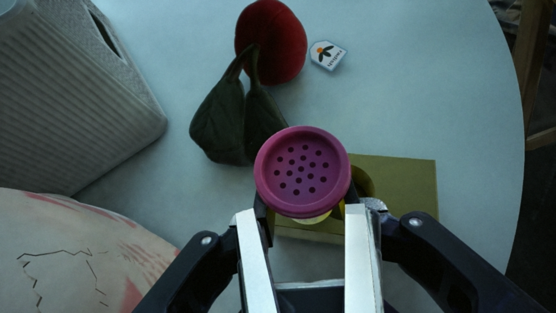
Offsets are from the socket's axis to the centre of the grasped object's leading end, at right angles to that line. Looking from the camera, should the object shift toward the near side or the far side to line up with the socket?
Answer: Far side
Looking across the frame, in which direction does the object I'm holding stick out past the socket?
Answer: To the left.
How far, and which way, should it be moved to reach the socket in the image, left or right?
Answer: 25.7 mm right
